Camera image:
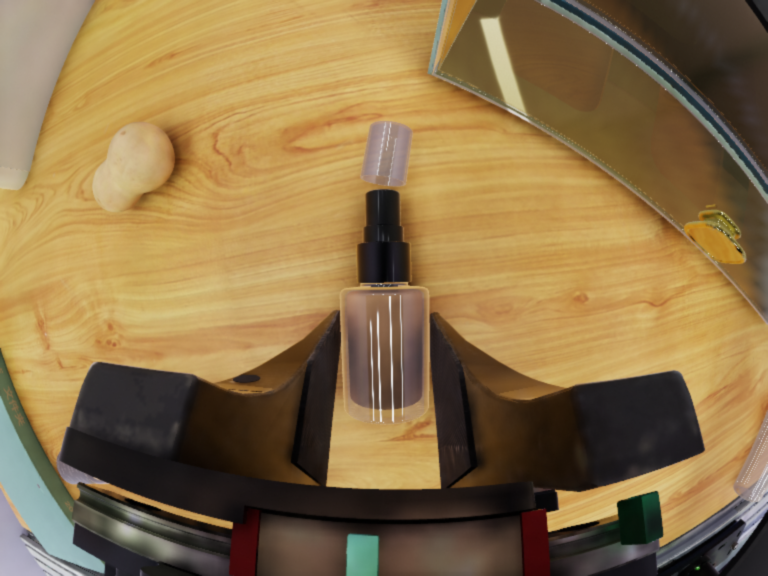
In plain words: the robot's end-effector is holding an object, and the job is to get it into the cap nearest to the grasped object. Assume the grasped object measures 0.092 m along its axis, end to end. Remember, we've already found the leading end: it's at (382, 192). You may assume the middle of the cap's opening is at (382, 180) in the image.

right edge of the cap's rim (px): (403, 184)
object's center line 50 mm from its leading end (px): (384, 312)
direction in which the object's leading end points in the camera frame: [-0.02, -1.00, -0.03]
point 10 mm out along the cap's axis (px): (379, 203)
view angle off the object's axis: 76°
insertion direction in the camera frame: [0.15, -0.98, -0.10]
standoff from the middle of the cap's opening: 5.1 mm
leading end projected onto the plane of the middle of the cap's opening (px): (384, 181)

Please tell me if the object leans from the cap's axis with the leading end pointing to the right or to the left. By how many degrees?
left, 10°

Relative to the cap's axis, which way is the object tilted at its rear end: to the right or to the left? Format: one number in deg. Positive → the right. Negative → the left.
10

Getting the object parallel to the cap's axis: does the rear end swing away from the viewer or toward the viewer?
away
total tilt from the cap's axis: 10°
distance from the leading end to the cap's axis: 0.8 mm
